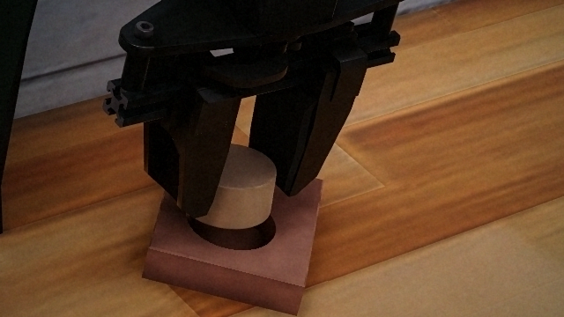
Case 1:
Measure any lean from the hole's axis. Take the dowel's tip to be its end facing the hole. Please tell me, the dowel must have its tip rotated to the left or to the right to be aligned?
To the left.
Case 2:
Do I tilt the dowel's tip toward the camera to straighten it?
No.
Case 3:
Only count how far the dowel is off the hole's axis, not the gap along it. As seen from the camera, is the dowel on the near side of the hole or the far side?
far
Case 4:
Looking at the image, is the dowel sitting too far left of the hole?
Yes
